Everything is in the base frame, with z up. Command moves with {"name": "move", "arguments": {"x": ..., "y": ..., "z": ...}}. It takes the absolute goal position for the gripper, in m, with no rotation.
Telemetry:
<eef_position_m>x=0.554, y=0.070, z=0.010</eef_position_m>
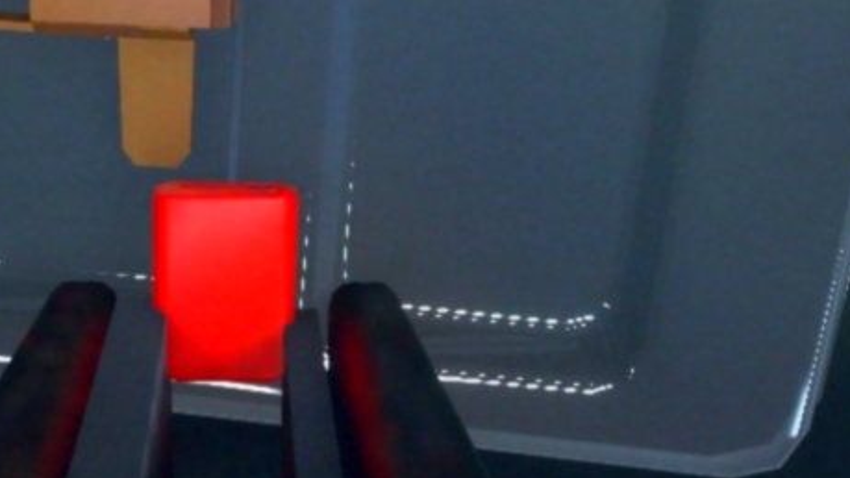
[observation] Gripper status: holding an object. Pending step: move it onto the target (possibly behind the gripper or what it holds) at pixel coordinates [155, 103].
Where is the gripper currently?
x=0.554, y=0.070, z=0.010
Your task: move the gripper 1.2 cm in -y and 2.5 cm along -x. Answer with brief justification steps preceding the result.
Now at x=0.554, y=0.070, z=0.010
Move by x=-0.025, y=-0.012, z=0.000
x: 0.554 - 0.025 = 0.529
y: 0.070 - 0.012 = 0.058
z: 0.010 + 0.000 = 0.010
Answer: {"name": "move", "arguments": {"x": 0.529, "y": 0.058, "z": 0.010}}
